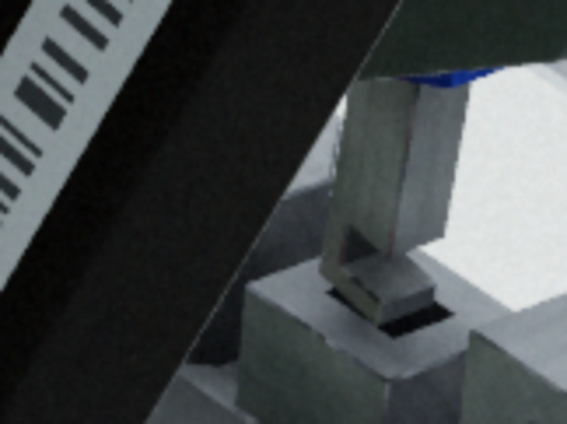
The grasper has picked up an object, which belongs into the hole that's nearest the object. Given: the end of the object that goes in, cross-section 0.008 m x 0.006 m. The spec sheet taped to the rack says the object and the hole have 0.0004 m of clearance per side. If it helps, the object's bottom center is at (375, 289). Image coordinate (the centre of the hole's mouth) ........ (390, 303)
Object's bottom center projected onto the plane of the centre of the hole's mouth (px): (372, 322)
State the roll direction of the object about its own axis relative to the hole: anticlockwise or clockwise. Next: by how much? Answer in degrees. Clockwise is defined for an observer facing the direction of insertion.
Clockwise, 2°
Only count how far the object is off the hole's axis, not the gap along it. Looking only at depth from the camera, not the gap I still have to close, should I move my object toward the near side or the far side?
Toward the far side.
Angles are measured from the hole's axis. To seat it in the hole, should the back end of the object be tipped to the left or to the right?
left
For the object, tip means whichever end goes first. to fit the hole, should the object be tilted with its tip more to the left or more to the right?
right
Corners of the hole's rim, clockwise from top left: (323, 291), (386, 268), (457, 315), (393, 339)
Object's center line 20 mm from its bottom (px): (409, 90)
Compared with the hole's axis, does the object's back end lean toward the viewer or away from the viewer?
Toward
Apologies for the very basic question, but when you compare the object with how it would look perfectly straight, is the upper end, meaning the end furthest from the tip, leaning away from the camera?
No
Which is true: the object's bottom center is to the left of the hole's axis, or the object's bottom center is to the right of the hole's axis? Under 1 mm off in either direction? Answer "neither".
Left
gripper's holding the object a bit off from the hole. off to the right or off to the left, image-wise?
to the left
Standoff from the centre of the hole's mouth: 3.1 mm
